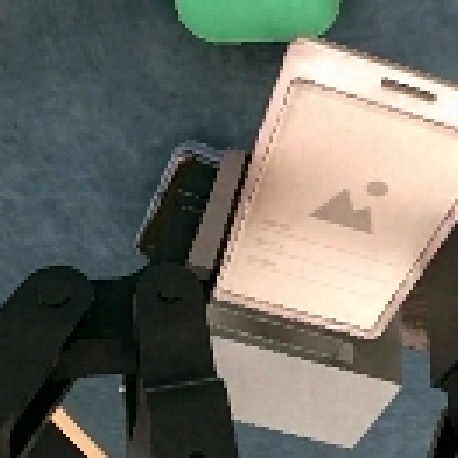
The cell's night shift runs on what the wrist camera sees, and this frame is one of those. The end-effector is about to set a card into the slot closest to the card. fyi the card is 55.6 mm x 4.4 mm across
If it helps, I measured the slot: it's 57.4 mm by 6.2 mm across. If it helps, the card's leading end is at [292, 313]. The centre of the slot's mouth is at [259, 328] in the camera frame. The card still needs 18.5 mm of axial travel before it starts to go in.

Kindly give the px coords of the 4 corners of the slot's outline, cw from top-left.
[179, 298], [341, 341], [340, 358], [173, 314]
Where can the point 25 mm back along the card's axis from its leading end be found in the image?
[317, 264]
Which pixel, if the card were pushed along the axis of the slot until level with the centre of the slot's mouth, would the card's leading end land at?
[277, 344]
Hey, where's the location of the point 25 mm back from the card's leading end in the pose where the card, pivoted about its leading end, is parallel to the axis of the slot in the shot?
[316, 265]
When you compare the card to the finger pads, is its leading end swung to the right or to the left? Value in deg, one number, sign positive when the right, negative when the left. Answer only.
0.0
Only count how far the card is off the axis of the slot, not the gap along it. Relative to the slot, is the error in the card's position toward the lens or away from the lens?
Toward the lens
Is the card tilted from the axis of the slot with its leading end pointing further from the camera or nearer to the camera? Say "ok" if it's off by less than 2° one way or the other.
ok
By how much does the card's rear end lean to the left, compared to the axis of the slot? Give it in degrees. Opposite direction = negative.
-0.2
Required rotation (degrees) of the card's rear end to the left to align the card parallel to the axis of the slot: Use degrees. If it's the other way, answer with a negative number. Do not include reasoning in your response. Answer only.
0.2
